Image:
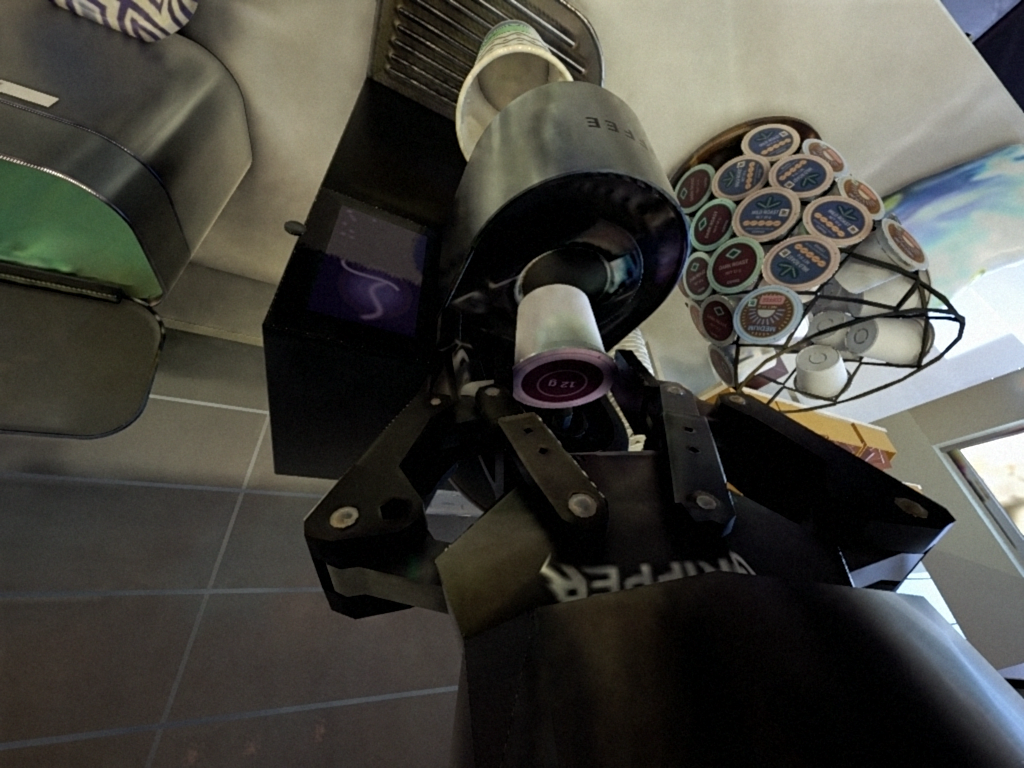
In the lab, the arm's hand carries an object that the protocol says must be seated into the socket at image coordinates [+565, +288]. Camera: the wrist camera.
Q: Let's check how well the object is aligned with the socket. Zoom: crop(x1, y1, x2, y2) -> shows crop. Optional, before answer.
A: crop(390, 170, 650, 430)
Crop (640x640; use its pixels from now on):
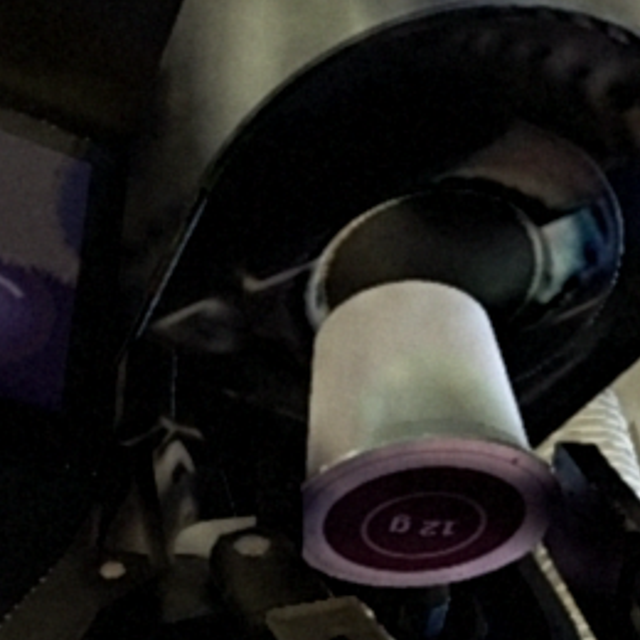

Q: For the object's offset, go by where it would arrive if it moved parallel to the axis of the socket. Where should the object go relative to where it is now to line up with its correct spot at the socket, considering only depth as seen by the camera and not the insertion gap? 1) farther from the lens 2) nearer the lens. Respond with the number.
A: 1

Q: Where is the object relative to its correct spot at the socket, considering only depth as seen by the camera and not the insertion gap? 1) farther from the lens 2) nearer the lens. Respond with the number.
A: 2

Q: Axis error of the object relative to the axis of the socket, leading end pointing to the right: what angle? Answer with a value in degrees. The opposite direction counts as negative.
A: 1

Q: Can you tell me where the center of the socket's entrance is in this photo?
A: (430, 292)

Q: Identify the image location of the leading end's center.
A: (401, 344)

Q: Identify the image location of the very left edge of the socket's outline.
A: (313, 314)

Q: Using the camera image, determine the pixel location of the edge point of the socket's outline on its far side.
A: (441, 370)

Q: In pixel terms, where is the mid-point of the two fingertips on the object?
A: (417, 486)

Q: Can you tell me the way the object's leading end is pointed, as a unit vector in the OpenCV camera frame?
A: [-0.03, -0.85, 0.52]

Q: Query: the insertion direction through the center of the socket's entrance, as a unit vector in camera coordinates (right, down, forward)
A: [-0.04, -0.85, 0.53]

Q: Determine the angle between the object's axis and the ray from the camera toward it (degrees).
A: 48°

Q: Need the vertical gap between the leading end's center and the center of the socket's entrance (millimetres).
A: 20.9 mm

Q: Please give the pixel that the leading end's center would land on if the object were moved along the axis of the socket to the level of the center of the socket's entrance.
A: (391, 275)

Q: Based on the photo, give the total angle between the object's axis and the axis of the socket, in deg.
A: 1°
